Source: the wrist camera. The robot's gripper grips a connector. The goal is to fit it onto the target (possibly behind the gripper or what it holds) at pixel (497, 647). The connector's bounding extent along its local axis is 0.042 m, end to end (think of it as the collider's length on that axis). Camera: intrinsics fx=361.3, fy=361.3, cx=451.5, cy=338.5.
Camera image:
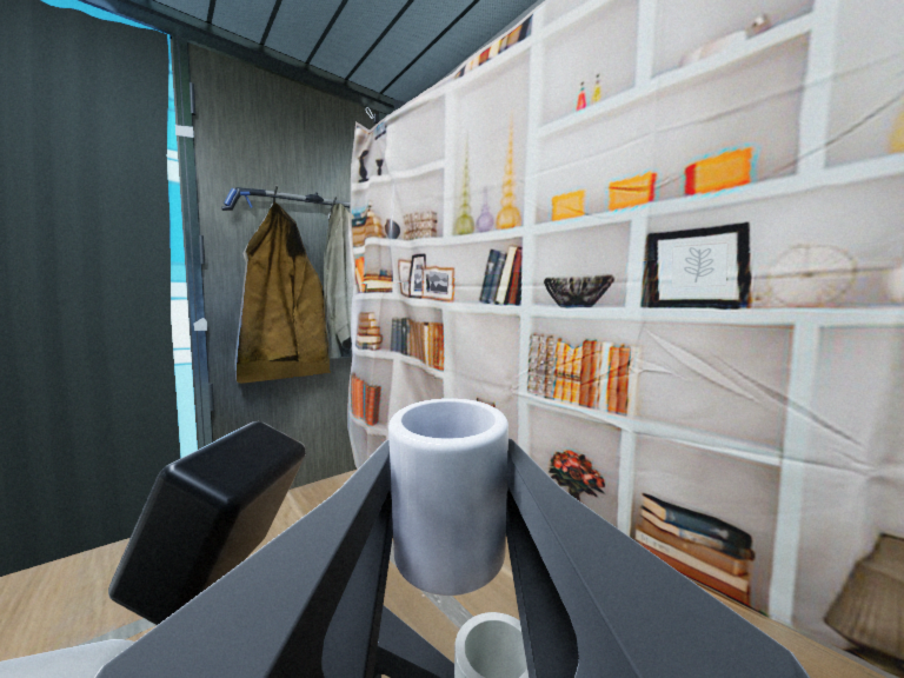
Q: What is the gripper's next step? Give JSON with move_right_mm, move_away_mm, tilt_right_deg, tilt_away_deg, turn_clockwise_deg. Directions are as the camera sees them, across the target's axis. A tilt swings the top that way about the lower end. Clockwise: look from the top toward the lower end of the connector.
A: {"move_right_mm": 14.3, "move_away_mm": -1.3, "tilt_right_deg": 0, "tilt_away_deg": 6, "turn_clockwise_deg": 0}
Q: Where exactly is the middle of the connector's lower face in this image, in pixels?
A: [449, 549]
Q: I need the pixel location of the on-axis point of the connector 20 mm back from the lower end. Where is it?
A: [449, 489]
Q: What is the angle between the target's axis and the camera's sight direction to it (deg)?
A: 45
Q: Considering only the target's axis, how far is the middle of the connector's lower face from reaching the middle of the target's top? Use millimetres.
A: 30 mm
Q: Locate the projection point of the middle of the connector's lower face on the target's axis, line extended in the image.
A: [497, 553]
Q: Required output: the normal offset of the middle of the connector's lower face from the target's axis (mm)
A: 14
